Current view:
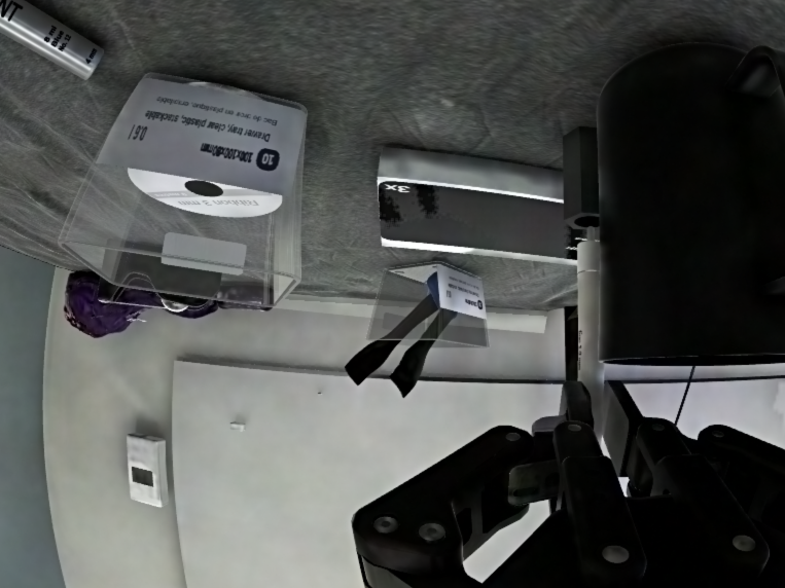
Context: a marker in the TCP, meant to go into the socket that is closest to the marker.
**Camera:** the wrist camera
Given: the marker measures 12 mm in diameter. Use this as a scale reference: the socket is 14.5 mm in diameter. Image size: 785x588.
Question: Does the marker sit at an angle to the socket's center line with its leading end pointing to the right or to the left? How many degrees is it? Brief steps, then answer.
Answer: Leading end at [590, 226]
50 mm back along its center line: [591, 341]
If it were straight, that would be at [591, 341]
The difference has a component of 0.4 px to the right
At about 2.42 px/mm, that's 0.4 / 2.42 = 0.2 mm
Its rear end leans asin(0.2 / 50) = 0° that way
So: 0°

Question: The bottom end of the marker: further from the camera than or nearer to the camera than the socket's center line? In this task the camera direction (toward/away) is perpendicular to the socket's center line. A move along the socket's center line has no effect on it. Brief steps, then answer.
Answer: Leading end at [590, 226], socket at [590, 222]
Gap along the axis ≈ 3.0 mm
Pushed straight in, it lands at [590, 219]
Its miss has a component of 2.2 px nearer to the camera
Scale that way ≈ 0.81 px/mm
Offset = 2.2 / 0.81 = 2.7 mm
So: nearer
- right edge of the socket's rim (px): [606, 221]
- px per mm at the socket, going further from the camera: 0.8
